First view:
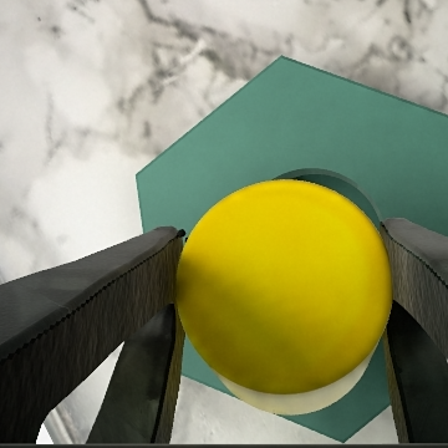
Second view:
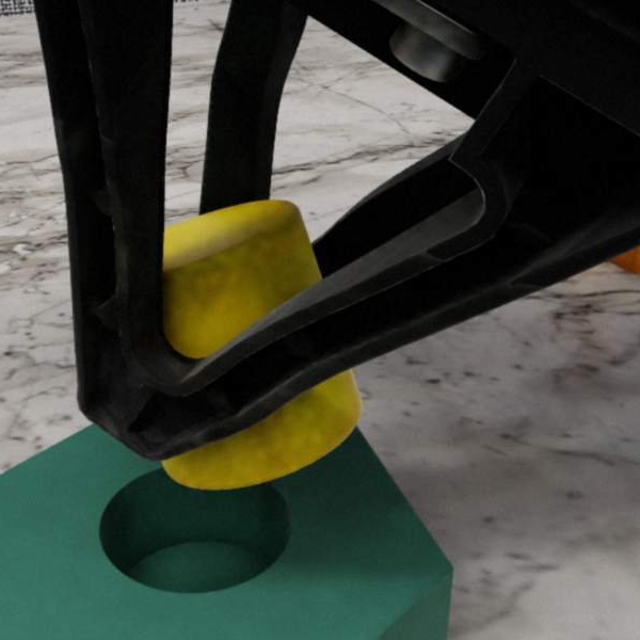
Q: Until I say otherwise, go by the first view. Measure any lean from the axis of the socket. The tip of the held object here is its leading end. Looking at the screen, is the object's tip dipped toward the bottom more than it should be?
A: Yes
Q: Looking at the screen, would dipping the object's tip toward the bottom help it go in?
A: No
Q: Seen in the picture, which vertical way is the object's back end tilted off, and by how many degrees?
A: Up, 20°
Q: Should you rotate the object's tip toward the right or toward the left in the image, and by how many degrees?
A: Toward the right, 3°
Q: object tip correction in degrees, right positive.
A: 3
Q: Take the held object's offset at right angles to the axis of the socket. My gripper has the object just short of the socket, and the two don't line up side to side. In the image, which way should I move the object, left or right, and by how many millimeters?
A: Right, 2.7 mm
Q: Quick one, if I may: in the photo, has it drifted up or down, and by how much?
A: Down, 13.5 mm
